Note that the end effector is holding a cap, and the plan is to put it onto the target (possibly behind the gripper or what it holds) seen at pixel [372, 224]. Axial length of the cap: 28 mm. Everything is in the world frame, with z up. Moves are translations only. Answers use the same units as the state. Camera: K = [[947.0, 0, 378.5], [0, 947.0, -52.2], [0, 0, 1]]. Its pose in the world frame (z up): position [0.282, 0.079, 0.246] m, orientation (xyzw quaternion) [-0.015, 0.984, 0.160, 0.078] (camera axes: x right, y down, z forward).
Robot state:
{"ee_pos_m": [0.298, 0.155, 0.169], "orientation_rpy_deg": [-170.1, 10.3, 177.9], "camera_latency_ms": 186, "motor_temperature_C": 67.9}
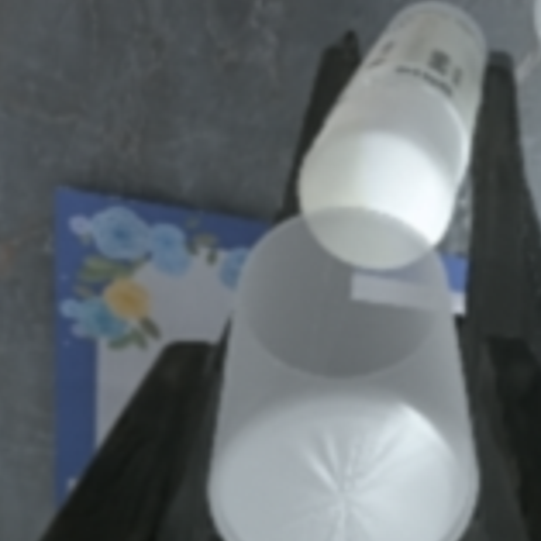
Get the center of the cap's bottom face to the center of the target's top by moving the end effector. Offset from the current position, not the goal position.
[0.000, 0.005, -0.023]

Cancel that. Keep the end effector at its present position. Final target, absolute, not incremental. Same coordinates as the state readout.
[0.298, 0.155, 0.169]
